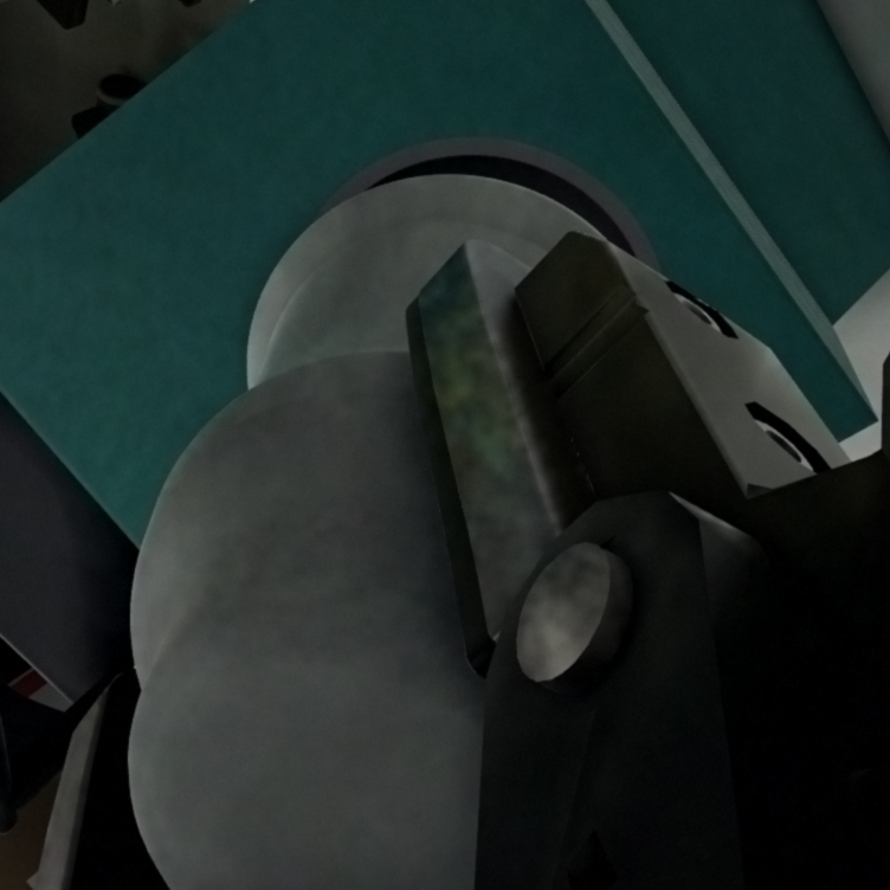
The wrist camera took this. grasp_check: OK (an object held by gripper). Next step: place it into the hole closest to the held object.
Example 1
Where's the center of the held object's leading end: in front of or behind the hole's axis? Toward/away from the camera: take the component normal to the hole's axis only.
In front
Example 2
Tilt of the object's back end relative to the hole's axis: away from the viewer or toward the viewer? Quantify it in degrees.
3 deg toward
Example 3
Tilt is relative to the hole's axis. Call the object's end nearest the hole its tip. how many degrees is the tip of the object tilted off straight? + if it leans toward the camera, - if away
-3°
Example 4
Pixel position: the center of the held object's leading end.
(453, 374)
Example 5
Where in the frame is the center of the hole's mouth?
(474, 322)
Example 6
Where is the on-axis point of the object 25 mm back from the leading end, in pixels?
(430, 476)
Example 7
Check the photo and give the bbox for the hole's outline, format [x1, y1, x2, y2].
[305, 156, 649, 475]
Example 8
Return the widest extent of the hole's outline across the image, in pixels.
346
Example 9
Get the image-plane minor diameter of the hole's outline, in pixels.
317
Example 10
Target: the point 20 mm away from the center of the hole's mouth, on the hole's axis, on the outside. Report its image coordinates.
(461, 385)
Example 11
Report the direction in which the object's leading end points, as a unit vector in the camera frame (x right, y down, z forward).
[0.13, -0.30, 0.95]
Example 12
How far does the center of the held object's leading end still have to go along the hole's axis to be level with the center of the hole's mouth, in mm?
31.2 mm
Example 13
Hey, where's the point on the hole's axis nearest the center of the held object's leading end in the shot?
(452, 428)
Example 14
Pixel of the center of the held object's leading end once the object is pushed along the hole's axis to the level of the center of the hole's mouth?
(475, 276)
